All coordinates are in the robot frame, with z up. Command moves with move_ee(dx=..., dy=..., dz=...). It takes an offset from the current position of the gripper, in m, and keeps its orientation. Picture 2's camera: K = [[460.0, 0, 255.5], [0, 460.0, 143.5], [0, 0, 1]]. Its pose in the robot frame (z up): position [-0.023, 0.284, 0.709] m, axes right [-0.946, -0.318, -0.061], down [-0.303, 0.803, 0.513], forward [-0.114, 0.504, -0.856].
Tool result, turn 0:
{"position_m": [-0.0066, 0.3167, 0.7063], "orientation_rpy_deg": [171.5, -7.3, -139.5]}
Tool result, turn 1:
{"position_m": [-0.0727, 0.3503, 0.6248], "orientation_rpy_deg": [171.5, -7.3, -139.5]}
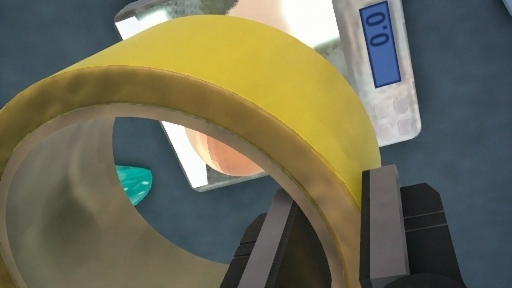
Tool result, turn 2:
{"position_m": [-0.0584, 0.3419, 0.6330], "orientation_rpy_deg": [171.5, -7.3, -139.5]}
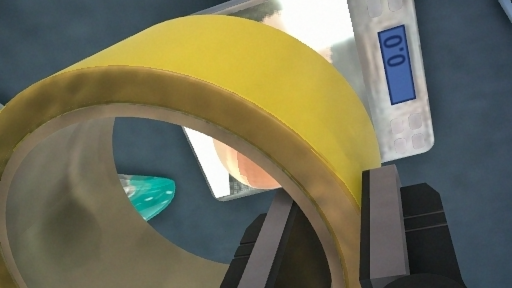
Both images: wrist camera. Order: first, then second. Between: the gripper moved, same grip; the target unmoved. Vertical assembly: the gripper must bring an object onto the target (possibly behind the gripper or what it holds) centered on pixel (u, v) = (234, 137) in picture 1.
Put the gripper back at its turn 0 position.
move_ee(dx=0.0518, dy=-0.0252, dz=0.0733)
